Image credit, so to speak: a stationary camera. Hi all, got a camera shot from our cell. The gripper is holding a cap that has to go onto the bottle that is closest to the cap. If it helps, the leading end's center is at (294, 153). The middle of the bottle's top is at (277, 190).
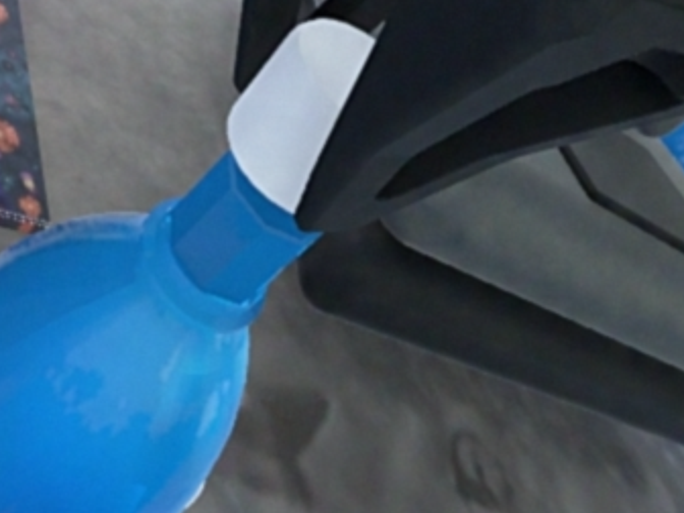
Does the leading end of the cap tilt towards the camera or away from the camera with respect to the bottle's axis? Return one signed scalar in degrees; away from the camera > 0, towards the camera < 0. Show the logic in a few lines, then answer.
Leading end at (294, 153)
10 mm back along its center line: (322, 122)
If it were straight, that would be at (326, 121)
The difference has a component of 2.9 px towards the camera
At about 2.28 px/mm, that's 2.9 / 2.28 = 1.3 mm
Its rear end leans asin(1.3 / 10) = 7° that way, so its leading end points away from the camera
=> 7
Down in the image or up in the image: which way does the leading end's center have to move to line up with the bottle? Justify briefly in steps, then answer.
Leading end at (294, 153), bottle at (277, 190)
Gap along the axis ≈ 6.9 mm
Pushed straight on, it lands at (273, 174)
Its miss has a component of 14.8 px up in the image
Scale that way ≈ 5.02 px/mm
Offset = 14.8 / 5.02 = 2.9 mm
=> Down
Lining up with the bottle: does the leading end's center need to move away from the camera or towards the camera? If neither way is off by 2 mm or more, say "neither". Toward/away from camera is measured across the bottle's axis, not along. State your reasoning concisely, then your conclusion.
Leading end at (294, 153), bottle at (277, 190)
Gap along the axis ≈ 6.9 mm
Pushed straight on, it lands at (273, 174)
Its miss has a component of 8.4 px away from the camera
Scale that way ≈ 2.67 px/mm
Offset = 8.4 / 2.67 = 3.1 mm
=> Towards
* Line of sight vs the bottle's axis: 57°
